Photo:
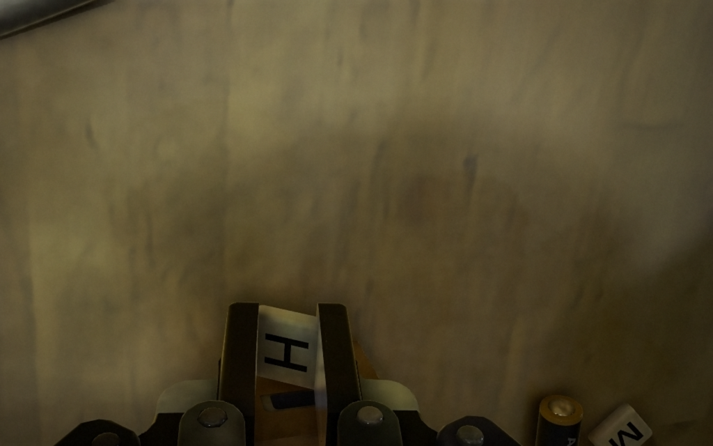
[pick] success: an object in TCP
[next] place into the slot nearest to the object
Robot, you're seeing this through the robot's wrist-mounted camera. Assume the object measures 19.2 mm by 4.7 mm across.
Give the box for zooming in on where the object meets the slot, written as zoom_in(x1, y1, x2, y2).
zoom_in(190, 226, 410, 446)
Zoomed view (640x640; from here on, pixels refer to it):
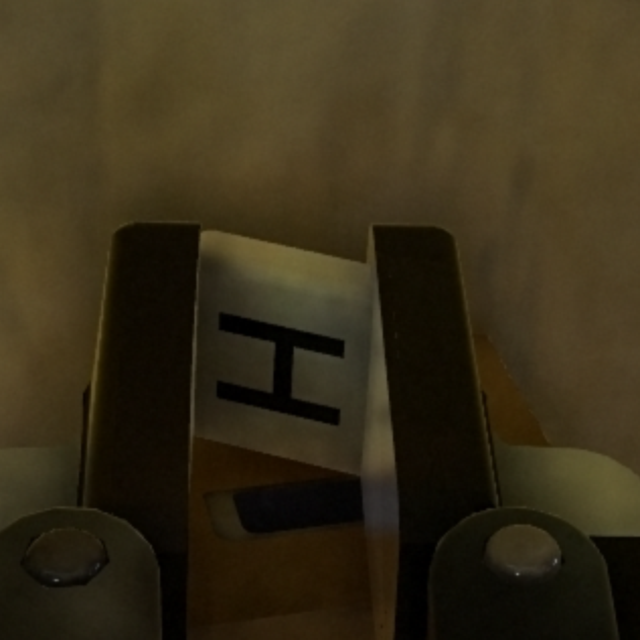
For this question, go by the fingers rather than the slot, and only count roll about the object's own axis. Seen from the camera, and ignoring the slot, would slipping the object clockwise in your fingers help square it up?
No
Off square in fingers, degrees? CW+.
+21°
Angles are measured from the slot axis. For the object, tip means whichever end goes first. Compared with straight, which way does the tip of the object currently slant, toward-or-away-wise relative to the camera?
Away from the camera
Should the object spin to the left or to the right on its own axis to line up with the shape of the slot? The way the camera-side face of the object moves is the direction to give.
right
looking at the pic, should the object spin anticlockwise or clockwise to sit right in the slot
anticlockwise
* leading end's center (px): (282, 445)
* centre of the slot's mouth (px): (351, 500)
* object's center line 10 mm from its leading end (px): (287, 351)
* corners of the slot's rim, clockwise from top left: (231, 494), (451, 467), (471, 507), (244, 535)
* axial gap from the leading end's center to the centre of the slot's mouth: 5.5 mm
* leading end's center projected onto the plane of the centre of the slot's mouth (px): (279, 497)
